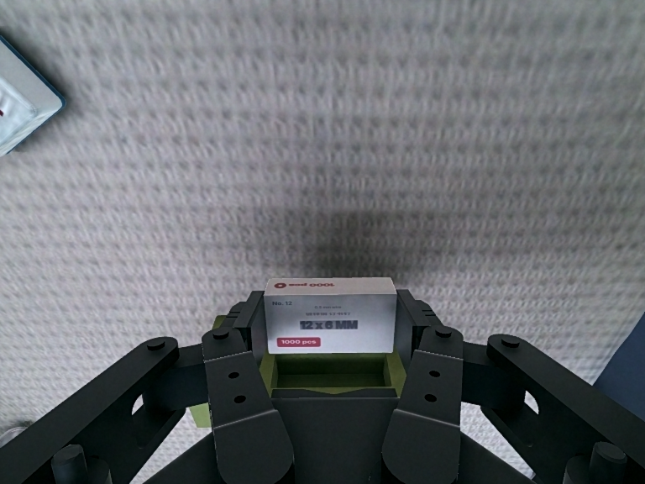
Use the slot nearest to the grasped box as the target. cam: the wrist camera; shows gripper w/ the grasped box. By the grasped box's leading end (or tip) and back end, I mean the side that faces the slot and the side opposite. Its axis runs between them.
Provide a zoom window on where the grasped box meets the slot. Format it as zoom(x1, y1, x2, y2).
zoom(160, 240, 390, 470)
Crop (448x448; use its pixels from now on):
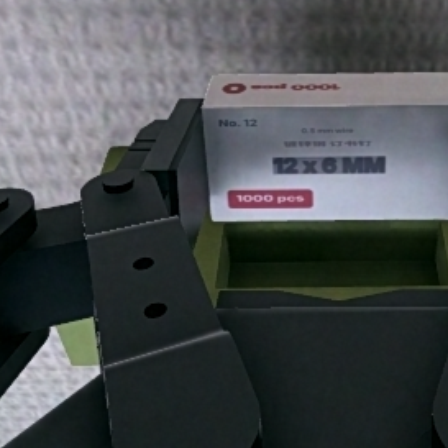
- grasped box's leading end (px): (332, 200)
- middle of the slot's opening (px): (332, 252)
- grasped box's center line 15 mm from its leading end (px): (331, 146)
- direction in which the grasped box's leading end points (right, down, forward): [0.01, 0.93, 0.37]
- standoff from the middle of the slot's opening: 27.3 mm
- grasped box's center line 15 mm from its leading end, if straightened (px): (331, 155)
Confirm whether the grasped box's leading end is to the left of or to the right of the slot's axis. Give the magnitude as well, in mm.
right, 0.1 mm
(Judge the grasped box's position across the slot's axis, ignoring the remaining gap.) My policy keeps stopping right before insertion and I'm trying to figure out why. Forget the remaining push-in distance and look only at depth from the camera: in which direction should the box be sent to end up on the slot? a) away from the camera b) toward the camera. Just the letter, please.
a
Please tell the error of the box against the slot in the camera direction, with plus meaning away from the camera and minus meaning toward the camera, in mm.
-5.3 mm
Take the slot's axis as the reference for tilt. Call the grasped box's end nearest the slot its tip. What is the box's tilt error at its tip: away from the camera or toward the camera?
The tip is off by 12° toward the camera.
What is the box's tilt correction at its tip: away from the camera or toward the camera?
The tip needs 12° away from the camera.
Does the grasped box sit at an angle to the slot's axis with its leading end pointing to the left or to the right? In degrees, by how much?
0°
